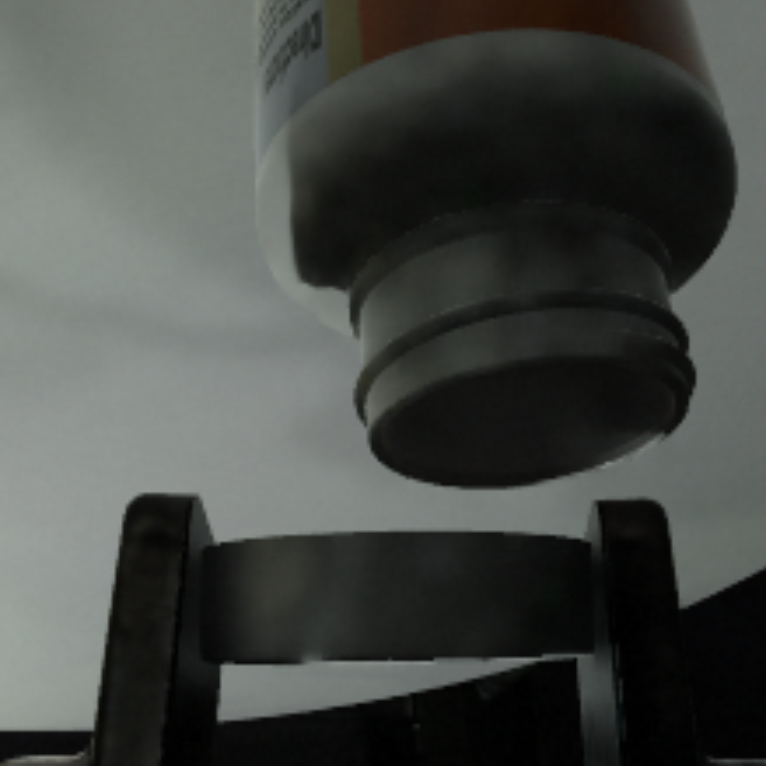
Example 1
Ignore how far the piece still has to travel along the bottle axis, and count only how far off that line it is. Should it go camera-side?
No.
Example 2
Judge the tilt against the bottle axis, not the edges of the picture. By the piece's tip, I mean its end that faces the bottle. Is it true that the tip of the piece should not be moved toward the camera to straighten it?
Yes
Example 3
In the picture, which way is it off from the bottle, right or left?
left
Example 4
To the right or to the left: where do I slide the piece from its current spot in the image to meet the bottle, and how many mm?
To the right, 15.3 mm
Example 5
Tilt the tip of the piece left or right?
Left
